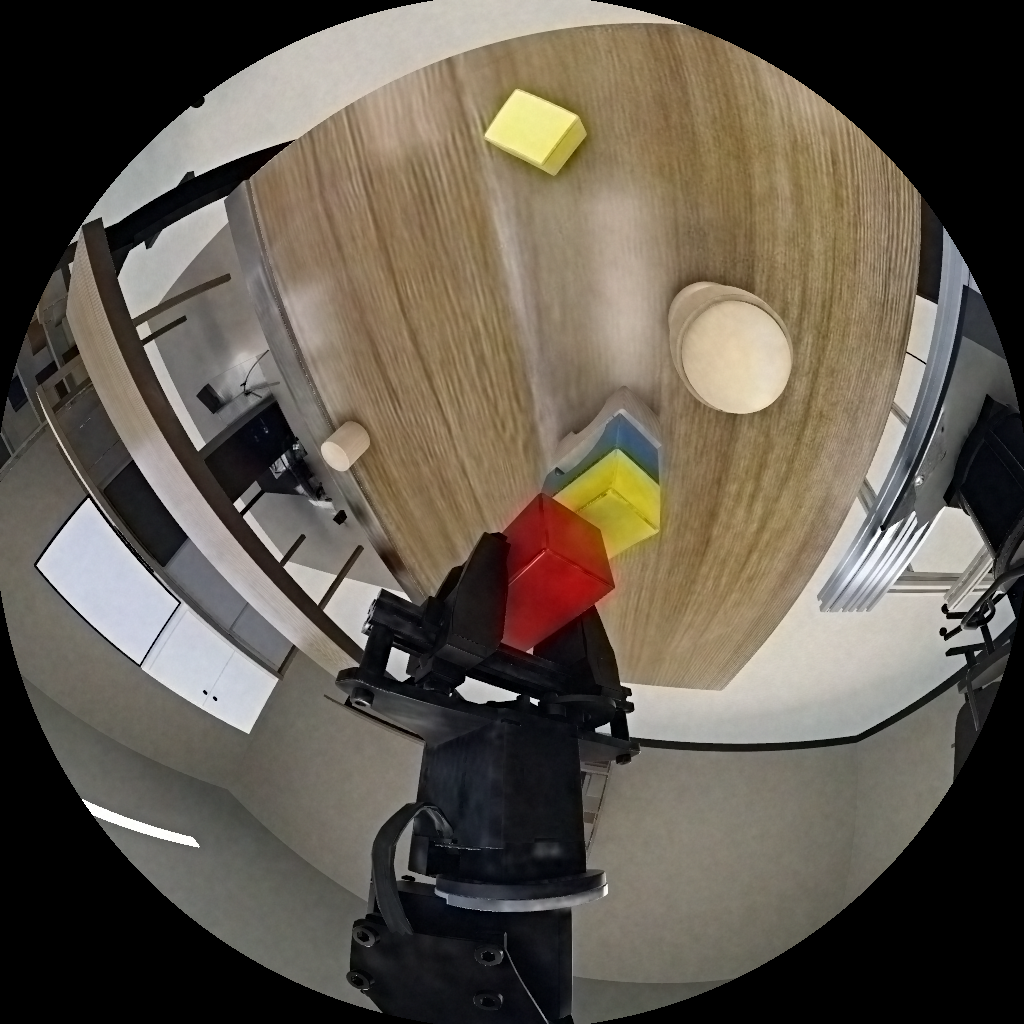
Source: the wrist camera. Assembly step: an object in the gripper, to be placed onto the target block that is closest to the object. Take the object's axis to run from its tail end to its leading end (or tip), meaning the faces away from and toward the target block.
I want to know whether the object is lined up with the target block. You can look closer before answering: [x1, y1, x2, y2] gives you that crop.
[300, 370, 690, 760]
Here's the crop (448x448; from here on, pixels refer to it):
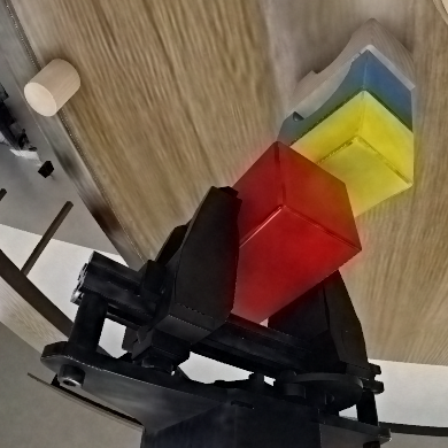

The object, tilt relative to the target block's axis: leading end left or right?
Left

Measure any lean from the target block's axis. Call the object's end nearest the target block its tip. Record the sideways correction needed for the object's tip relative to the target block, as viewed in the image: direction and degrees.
Right, 15°

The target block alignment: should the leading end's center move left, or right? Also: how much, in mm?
22.8 mm right

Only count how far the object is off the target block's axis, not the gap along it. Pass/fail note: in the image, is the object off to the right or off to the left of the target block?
Off to the left

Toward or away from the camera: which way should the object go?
Toward the camera

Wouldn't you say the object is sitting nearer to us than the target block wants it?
No

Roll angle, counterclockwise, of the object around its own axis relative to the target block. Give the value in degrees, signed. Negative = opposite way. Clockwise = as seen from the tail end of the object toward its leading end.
0

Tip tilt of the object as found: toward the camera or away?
As found, the tip is tilted 11° away from the camera.

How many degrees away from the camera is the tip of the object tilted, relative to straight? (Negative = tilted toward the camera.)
11°
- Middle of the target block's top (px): (326, 199)
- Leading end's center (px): (256, 216)
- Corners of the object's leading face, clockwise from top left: (277, 136), (346, 183), (241, 274), (177, 243)
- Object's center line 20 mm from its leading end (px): (256, 258)
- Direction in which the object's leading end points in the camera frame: [0.02, -0.59, 0.81]
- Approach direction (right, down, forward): [0.29, -0.68, 0.67]
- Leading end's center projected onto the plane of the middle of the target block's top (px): (266, 188)
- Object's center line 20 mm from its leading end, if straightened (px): (240, 261)
